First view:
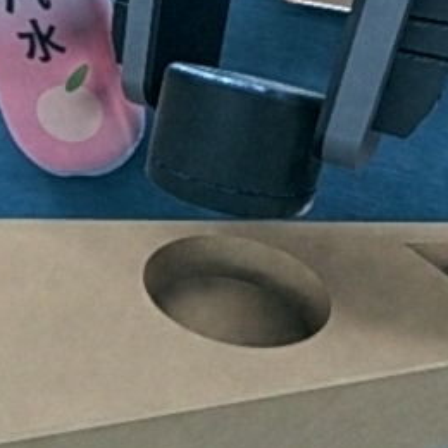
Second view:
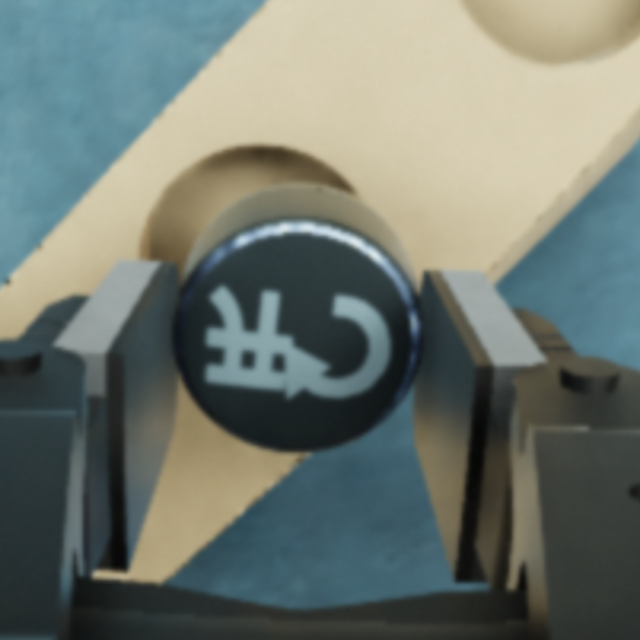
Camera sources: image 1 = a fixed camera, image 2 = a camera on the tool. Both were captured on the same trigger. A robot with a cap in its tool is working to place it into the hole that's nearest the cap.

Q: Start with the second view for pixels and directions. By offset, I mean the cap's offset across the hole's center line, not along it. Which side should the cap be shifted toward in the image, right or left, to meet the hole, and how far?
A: Left, 6 mm
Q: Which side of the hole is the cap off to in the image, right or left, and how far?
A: Right, 6 mm
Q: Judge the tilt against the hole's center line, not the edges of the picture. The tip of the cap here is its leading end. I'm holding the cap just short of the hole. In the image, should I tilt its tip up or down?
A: Down
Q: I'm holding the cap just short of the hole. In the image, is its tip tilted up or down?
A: Up
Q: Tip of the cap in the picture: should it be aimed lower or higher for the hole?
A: lower
